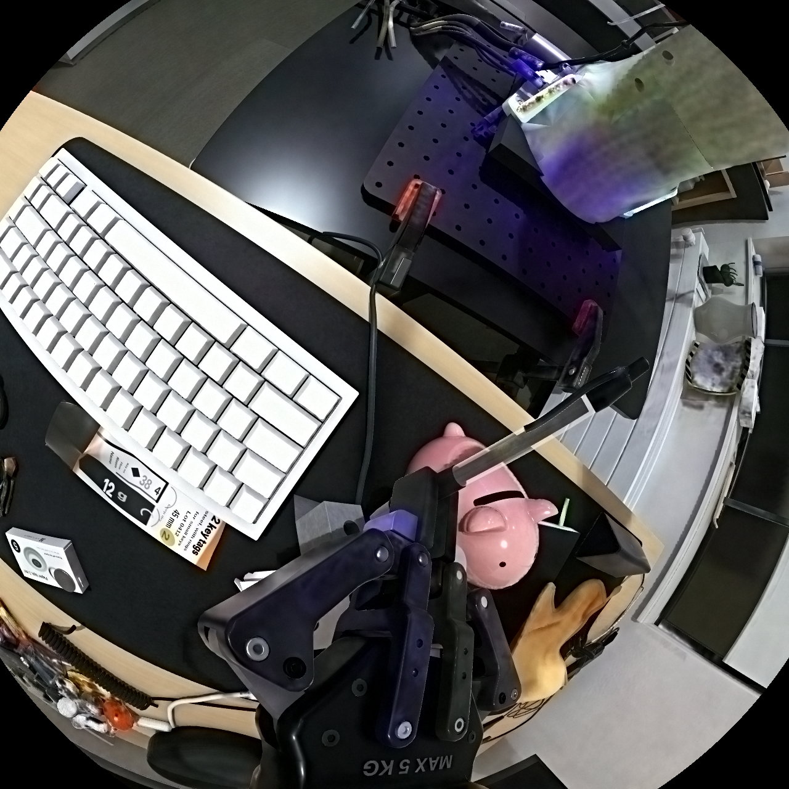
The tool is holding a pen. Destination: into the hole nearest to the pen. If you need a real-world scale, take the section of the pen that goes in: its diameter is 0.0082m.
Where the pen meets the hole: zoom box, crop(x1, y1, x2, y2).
crop(310, 480, 410, 580)
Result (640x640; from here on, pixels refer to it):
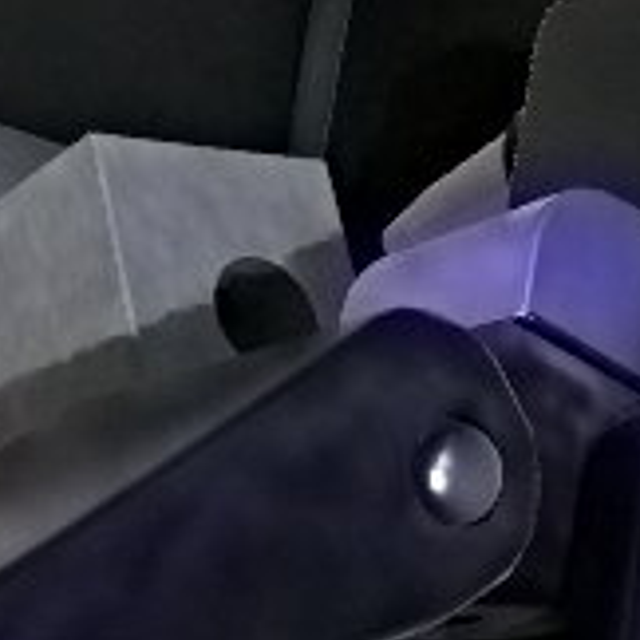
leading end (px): [398, 246]
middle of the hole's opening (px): [267, 315]
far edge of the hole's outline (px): [306, 293]
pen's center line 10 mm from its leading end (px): [485, 206]
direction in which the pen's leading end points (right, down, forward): [-0.71, 0.53, 0.47]
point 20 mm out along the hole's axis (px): [422, 223]
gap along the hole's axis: 14.6 mm
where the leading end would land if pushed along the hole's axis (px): [287, 311]
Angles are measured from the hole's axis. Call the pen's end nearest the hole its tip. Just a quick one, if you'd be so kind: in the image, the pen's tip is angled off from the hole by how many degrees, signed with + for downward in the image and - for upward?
-5°
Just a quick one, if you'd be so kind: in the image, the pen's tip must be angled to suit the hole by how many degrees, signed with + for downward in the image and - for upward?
+5°
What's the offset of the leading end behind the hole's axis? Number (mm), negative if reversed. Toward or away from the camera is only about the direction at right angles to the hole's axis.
2.3
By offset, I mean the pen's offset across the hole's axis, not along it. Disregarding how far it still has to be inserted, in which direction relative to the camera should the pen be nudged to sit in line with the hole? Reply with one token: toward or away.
toward
